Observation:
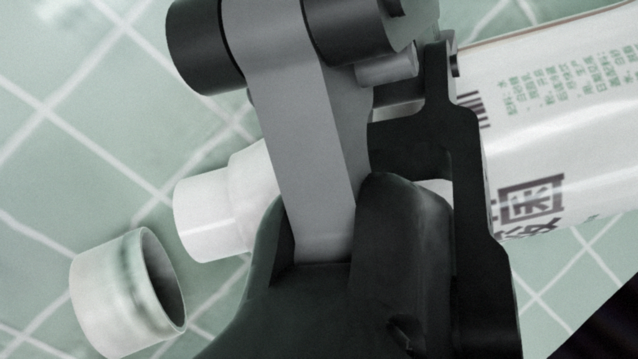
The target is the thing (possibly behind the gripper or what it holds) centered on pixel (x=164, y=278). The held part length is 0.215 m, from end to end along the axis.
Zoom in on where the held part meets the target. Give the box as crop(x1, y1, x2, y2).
crop(30, 89, 300, 359)
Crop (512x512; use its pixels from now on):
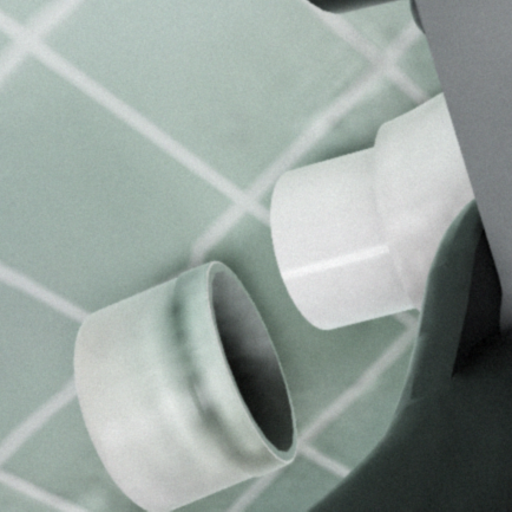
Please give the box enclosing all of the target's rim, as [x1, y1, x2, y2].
[211, 271, 293, 452]
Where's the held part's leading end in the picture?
(312, 249)
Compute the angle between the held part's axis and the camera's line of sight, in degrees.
66
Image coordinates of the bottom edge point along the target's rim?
(290, 449)
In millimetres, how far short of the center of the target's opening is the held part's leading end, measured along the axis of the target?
15.5 mm
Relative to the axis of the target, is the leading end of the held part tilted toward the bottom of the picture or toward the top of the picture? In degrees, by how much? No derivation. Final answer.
7 degrees up
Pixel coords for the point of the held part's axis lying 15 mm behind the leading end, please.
(388, 229)
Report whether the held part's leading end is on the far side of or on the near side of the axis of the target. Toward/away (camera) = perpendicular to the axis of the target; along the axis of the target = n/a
Far side
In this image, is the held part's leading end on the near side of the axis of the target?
No
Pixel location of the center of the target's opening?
(254, 359)
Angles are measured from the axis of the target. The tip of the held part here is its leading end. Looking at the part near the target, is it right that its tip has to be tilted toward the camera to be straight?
Yes
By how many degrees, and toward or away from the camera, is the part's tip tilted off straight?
16 degrees, away from the camera.
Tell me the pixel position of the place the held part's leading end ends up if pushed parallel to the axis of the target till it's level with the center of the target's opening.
(231, 281)
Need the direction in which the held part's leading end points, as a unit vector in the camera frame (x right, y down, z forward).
[-0.96, 0.26, 0.14]
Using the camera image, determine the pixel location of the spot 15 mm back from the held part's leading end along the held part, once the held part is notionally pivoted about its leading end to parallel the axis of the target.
(389, 218)
